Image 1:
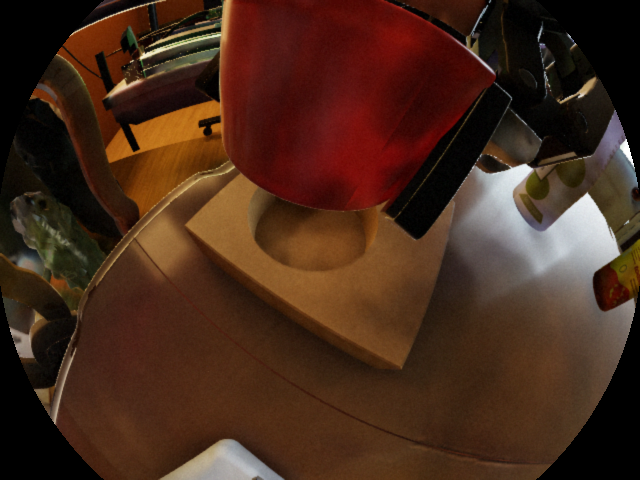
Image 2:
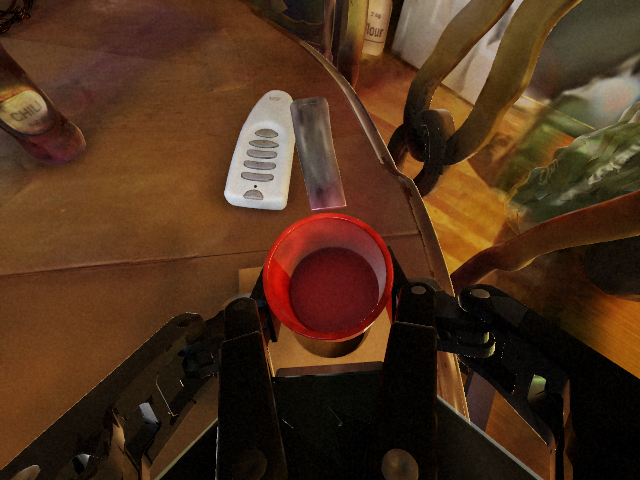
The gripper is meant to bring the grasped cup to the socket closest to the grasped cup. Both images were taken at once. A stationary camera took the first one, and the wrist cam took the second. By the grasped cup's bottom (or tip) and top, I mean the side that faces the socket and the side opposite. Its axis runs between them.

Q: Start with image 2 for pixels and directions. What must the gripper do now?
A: Swing the grasped cup's top 10° right and 4° up in the image, pivoting on its bottom. Shift the grasped cup 1.3 mm right and 3.4 mm down in the image. Then slide it straight in.
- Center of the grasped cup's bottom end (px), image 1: [319, 134]
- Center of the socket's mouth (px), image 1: [314, 209]
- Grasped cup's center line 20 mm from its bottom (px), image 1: [344, 66]
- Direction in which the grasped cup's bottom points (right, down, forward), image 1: [-0.26, 0.44, 0.86]
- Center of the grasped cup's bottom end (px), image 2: [333, 290]
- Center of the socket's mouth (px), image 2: [330, 312]
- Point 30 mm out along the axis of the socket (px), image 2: [334, 300]
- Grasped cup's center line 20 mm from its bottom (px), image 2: [329, 280]
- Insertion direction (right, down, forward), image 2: [-0.04, 0.45, 0.89]
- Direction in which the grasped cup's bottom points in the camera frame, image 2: [0.12, 0.39, 0.91]
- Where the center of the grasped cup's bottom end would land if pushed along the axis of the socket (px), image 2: [328, 307]
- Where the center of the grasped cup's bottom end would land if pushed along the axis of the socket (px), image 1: [310, 215]
